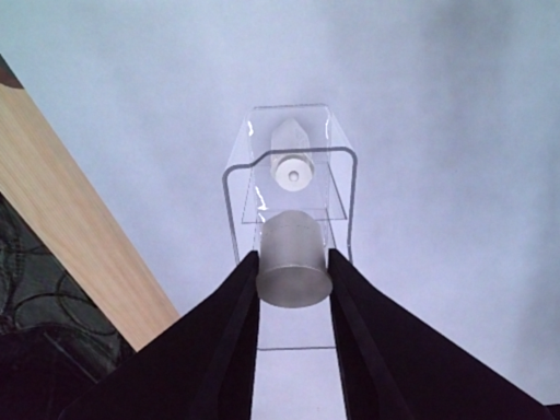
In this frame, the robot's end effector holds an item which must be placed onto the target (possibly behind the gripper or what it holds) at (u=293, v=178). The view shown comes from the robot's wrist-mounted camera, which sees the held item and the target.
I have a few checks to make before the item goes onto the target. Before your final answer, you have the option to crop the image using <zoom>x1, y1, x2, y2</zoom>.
<zoom>220, 150, 380, 310</zoom>
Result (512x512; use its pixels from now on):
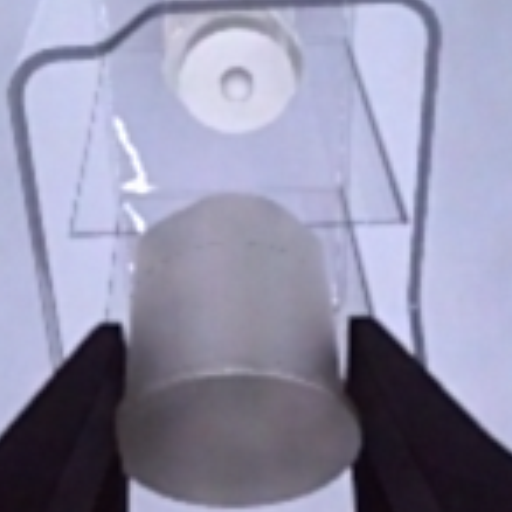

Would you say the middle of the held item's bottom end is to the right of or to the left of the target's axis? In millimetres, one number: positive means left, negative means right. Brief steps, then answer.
Leading end at (229, 262), target at (237, 92)
Gap along the axis ≈ 46.9 mm
Pushed straight on, it lands at (221, 94)
Its miss has a component of 15.4 px left
Scale that way ≈ 6.1 px/mm
Offset = 15.4 / 6.1 = 2.5 mm
Answer: +2.5

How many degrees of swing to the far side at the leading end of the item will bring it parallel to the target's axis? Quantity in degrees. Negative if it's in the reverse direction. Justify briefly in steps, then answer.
Leading end at (229, 262)
20 mm back along its center line: (233, 397)
If it were straight, that would be at (234, 371)
The difference has a component of 29.4 px to the far side
At about 6.85 px/mm, that's 29.4 / 6.85 = 4.3 mm
Its tail end leans asin(4.3 / 20) = 12° that way, so its leading end points to the near side
Answer: +12
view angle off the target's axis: 26 deg
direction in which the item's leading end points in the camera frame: [0.00, -0.70, 0.72]
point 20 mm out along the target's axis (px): (241, 153)
